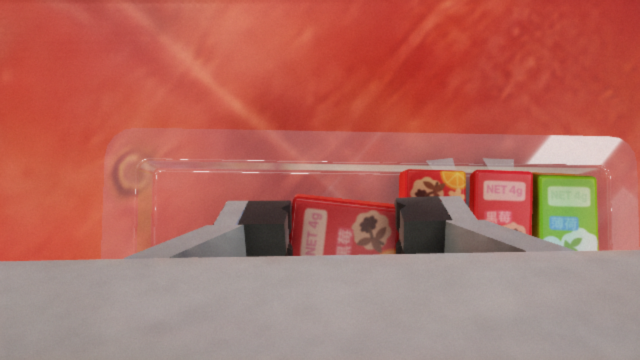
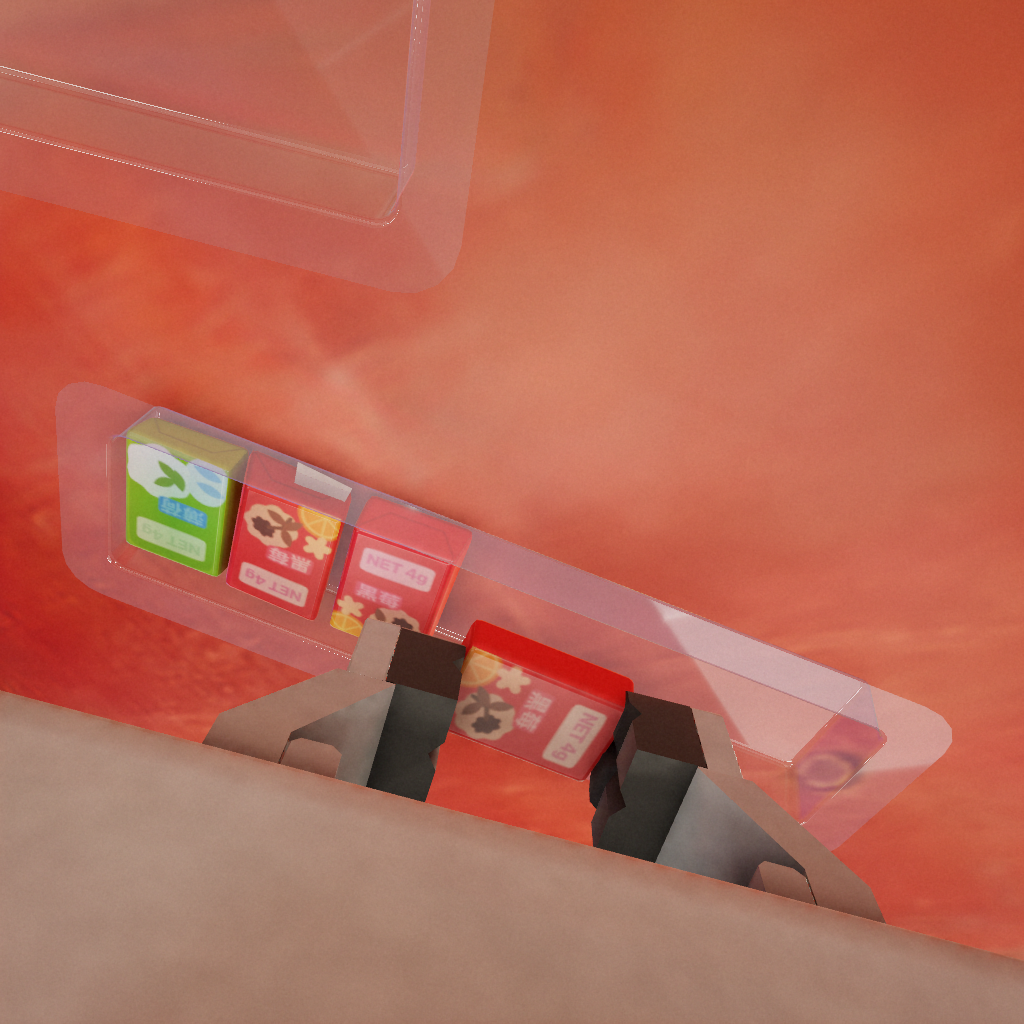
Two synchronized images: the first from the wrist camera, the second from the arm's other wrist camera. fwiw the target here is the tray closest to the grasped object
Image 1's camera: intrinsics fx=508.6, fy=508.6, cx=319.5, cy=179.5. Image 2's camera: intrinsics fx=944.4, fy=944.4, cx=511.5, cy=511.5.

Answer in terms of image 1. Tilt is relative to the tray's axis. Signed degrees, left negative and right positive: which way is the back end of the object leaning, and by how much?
-5.3°
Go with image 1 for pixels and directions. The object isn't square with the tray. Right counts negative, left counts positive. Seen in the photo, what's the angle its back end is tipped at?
5.3°
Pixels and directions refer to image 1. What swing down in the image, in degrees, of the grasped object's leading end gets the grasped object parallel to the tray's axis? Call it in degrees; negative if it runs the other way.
+11.0
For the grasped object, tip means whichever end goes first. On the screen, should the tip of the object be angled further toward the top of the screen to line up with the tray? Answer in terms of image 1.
No
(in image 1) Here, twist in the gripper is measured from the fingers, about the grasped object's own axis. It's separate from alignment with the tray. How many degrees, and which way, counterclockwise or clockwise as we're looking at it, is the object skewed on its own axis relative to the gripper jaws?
7.5 degrees clockwise
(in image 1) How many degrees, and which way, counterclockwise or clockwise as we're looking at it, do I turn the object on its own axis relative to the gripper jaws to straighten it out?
7.5 degrees counterclockwise
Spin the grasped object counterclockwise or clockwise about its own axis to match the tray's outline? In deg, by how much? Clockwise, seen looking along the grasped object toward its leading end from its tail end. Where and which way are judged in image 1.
counterclockwise, 5.2 degrees
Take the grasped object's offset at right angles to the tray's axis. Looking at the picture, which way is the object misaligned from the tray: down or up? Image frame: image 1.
Down
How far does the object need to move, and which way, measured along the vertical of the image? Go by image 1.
2.7 mm toward the top
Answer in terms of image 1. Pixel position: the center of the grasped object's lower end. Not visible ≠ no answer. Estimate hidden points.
(343, 232)
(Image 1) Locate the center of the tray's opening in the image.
(379, 220)
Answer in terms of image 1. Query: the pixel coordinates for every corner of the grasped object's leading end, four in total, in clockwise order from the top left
(294, 192), (400, 203), (392, 271), (288, 259)
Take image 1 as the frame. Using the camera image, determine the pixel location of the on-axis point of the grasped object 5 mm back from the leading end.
(344, 237)
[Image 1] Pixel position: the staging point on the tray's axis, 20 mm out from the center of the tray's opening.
(395, 222)
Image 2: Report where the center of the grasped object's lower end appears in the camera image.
(533, 685)
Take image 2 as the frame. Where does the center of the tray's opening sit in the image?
(477, 644)
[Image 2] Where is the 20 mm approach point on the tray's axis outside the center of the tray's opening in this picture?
(440, 749)
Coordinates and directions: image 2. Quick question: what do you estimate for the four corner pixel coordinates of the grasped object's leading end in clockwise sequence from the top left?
(475, 613), (636, 677), (586, 751), (433, 693)
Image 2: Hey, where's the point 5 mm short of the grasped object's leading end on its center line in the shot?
(531, 708)
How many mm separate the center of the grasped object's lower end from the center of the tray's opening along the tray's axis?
5.8 mm
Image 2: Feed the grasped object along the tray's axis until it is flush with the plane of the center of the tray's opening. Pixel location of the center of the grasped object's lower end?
(541, 656)
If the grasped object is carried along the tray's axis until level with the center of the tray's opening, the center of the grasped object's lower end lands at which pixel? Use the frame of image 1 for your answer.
(341, 231)
